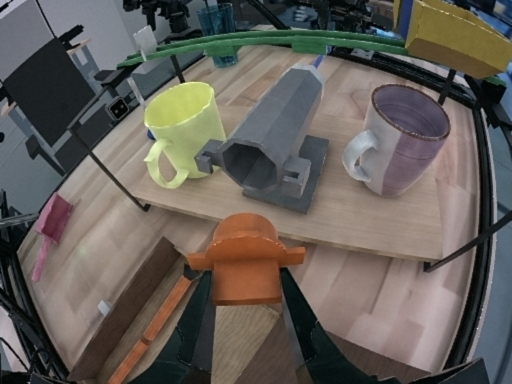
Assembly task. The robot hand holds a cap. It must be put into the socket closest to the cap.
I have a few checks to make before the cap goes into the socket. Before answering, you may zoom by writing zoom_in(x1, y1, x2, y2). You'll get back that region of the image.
zoom_in(130, 90, 390, 350)
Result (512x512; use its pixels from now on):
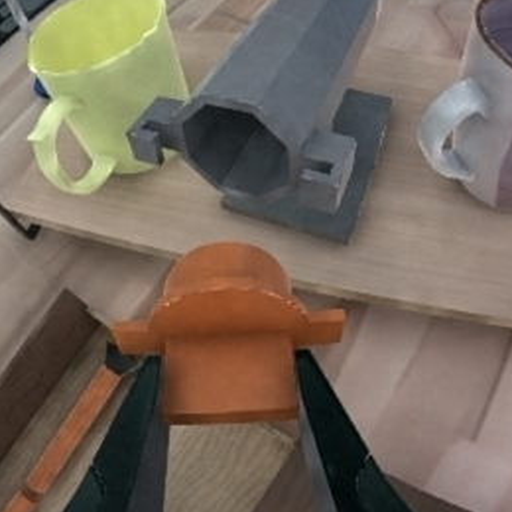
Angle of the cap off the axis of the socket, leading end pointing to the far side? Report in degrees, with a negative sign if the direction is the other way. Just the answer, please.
+21
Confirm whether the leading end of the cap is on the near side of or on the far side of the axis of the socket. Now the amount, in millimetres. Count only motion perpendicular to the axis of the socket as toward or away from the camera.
far side, 7 mm
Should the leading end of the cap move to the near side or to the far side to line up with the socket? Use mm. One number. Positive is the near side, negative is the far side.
+7
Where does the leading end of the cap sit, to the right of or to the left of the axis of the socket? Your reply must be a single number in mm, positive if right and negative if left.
+19
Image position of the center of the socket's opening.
(235, 153)
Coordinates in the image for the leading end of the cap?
(227, 281)
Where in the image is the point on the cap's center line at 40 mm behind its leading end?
(230, 397)
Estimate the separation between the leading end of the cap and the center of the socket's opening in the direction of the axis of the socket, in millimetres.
41 mm
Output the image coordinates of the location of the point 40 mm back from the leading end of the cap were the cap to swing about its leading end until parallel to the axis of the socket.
(167, 395)
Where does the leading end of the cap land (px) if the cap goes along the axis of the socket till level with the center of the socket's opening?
(275, 189)
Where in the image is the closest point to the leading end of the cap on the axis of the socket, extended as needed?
(178, 243)
